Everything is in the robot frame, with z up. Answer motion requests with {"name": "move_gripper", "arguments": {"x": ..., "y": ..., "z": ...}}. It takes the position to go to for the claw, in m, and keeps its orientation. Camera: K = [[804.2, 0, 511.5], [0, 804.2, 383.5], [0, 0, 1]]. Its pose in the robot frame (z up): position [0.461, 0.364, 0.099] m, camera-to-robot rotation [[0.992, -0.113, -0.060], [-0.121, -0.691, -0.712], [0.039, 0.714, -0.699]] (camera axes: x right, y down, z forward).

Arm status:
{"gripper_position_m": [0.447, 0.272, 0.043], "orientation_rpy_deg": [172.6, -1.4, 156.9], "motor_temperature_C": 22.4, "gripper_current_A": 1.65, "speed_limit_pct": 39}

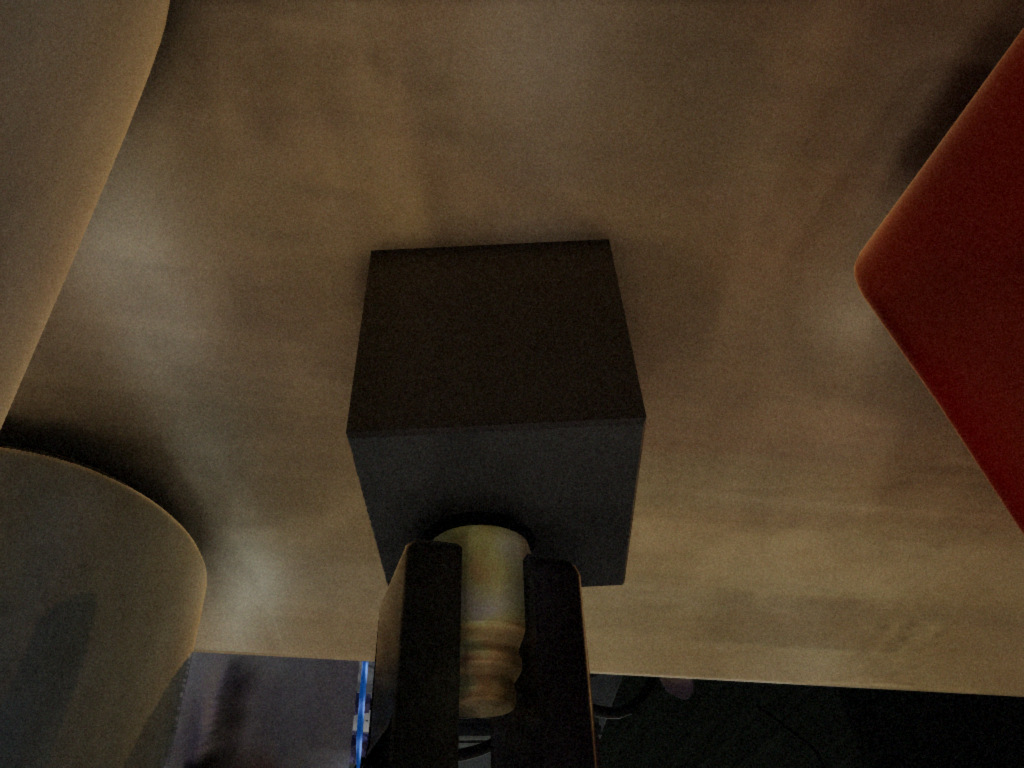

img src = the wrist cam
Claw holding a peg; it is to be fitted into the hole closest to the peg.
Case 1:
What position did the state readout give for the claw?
[0.447, 0.272, 0.043]
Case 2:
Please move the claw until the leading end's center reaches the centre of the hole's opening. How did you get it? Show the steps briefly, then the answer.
Now at [0.447, 0.272, 0.043]
Move by [-0.001, -0.005, -0.003]
x: 0.447 - 0.001 = 0.446
y: 0.272 - 0.005 = 0.267
z: 0.043 - 0.003 = 0.040
=> {"name": "move_gripper", "arguments": {"x": 0.446, "y": 0.267, "z": 0.040}}
